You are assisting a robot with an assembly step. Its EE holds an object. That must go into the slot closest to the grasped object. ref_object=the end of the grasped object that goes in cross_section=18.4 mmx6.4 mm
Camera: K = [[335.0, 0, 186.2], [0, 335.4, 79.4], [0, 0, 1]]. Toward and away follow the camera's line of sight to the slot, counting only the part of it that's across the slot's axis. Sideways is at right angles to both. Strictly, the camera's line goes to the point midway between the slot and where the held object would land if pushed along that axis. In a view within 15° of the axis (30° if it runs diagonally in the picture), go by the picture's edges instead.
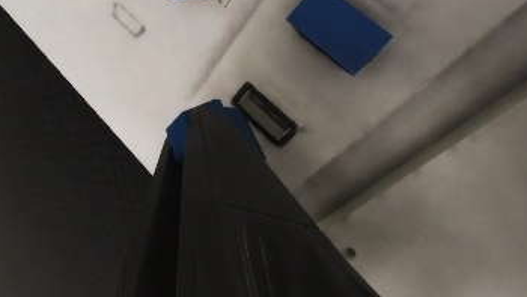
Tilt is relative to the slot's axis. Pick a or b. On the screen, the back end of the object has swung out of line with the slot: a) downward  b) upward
b

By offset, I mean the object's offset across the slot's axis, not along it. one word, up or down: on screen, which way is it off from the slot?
down

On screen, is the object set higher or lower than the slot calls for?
lower

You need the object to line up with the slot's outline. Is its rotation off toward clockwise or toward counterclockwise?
It's off toward clockwise.
